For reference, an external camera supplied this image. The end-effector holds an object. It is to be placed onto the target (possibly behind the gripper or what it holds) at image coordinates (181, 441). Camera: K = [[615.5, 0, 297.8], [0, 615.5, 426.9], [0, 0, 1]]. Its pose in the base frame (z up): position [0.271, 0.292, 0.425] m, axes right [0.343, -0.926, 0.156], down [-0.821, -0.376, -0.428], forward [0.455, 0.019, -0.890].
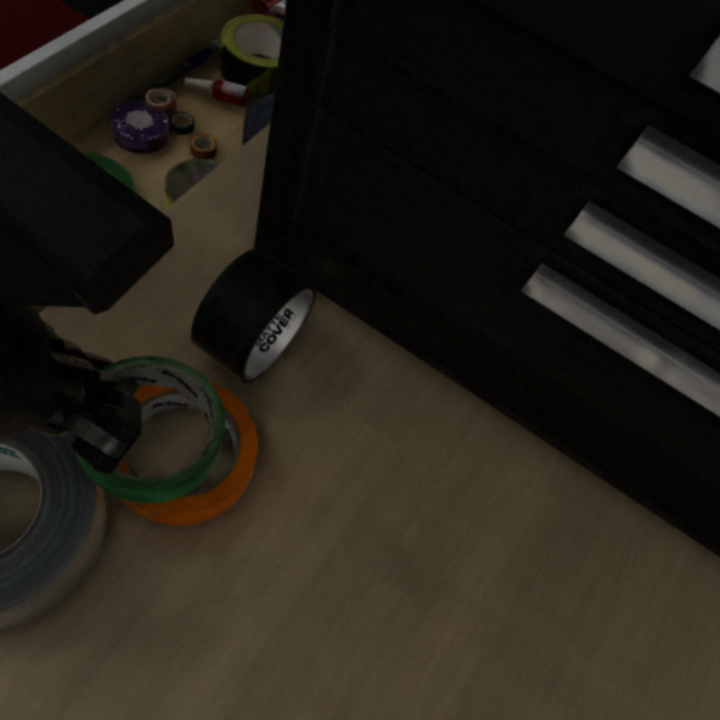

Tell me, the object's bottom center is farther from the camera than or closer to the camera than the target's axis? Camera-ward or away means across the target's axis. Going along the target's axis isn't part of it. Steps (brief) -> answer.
Bottom at (150, 436), target at (181, 441)
Gap along the axis ≈ 33.3 mm
Pushed straight on, it lands at (153, 456)
Its miss has a component of 13.0 px closer to the camera
Scale that way ≈ 1.32 px/mm
Offset = 13.0 / 1.32 = 9.8 mm
Answer: closer
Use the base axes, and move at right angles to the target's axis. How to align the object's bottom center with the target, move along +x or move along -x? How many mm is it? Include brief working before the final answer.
Move right ≈ 20.0 mm, along [0.50, -0.87, 0.00]
Move farther from the camera ≈ 9.8 mm, along [0.87, 0.50, 0.00]
x: 20.0 × 0.5 + 9.8 × 0.87 = 18.5 mm
Answer: +x, 18.5 mm
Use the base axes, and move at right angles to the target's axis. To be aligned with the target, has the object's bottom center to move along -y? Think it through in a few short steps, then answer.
Move right ≈ 20.0 mm, along [0.50, -0.87, 0.00]
Move farther from the camera ≈ 9.8 mm, along [0.87, 0.50, 0.00]
y: 20.0 × -0.87 + 9.8 × 0.5 = -12.5 mm
Answer: yes
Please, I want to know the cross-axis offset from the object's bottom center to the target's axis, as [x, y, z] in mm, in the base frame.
[18.5, -12.5, 0.0]
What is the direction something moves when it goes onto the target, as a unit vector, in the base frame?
[0.00, 0.00, -1.00]
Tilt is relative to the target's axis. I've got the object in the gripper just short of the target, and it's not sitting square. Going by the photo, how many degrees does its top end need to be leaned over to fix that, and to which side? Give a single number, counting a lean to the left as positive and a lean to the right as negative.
3°
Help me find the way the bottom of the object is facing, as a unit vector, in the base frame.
[-0.05, 0.04, -1.00]
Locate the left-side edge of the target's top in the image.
(100, 448)
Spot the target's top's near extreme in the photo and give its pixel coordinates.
(188, 515)
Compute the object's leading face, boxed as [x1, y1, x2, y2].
[75, 376, 221, 503]
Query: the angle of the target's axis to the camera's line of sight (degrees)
24°
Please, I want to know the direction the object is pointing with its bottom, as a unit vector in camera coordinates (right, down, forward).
[-0.21, 0.45, 0.87]
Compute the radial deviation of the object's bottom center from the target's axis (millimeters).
22.3 mm
